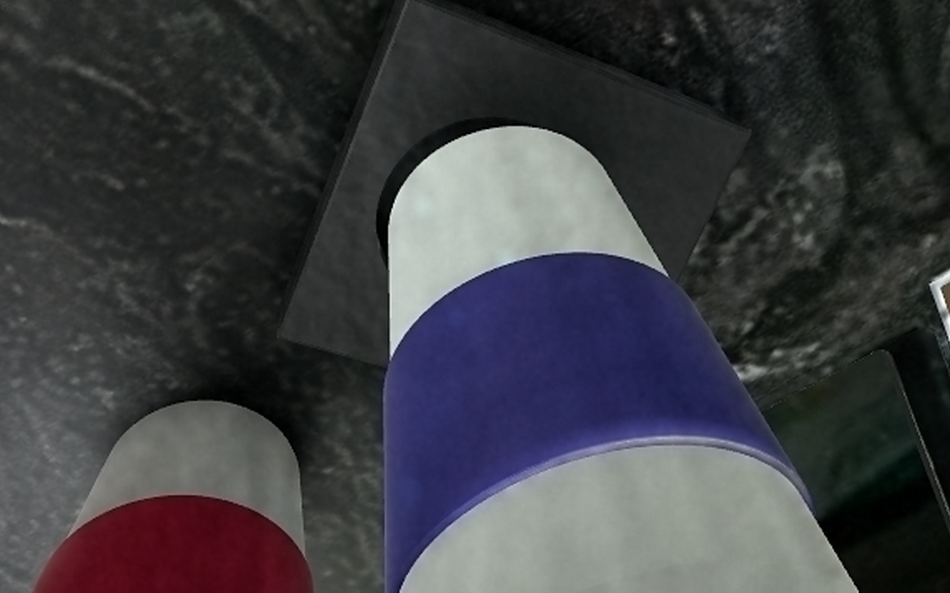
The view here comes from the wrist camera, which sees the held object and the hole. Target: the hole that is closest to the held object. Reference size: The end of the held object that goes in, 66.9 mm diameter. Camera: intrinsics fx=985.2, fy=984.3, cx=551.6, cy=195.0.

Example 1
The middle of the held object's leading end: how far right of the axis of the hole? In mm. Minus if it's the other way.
4.8
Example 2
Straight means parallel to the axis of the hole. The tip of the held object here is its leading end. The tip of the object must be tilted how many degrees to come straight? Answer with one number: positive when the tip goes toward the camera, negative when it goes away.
-16°
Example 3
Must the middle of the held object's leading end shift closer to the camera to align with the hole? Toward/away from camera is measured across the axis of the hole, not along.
No
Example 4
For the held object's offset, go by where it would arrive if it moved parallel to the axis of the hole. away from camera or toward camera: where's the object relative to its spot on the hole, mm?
toward camera, 10.0 mm
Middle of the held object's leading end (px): (501, 216)
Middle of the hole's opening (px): (487, 223)
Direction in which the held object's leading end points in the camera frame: [-0.21, -0.59, 0.78]
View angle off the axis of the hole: 23 degrees
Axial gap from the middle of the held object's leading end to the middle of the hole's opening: 23.6 mm
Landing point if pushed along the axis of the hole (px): (490, 189)
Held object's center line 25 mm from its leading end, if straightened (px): (516, 250)
